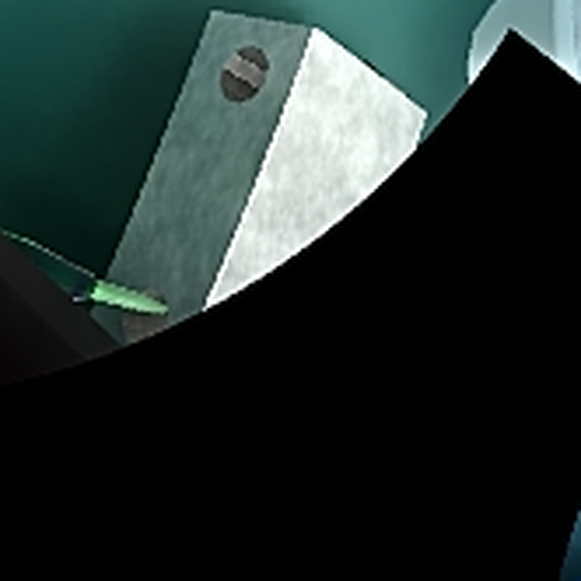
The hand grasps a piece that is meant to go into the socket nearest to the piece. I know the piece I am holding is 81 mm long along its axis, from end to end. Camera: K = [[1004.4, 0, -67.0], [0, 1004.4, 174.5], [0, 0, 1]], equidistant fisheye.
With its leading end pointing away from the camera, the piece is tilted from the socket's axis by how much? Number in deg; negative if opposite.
-3

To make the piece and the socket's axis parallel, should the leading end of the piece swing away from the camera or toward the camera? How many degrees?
3° away

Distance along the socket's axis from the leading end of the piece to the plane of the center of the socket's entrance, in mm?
2.5 mm

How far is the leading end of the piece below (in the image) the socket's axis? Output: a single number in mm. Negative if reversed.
-1.9

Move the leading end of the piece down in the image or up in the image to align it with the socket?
down

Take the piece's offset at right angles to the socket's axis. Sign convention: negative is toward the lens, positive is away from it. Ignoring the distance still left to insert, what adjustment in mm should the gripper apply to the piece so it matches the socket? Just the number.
4.8

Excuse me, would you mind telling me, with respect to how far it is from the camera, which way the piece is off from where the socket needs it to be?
Too near the camera

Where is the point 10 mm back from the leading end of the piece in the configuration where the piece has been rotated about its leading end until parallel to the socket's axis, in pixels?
(108, 291)

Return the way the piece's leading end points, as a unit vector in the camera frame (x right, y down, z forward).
[0.81, 0.28, 0.51]

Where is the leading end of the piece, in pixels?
(163, 309)

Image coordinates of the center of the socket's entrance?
(145, 318)

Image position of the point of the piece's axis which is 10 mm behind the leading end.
(105, 292)

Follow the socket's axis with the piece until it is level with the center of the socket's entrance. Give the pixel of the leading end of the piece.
(176, 313)

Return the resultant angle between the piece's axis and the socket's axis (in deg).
3
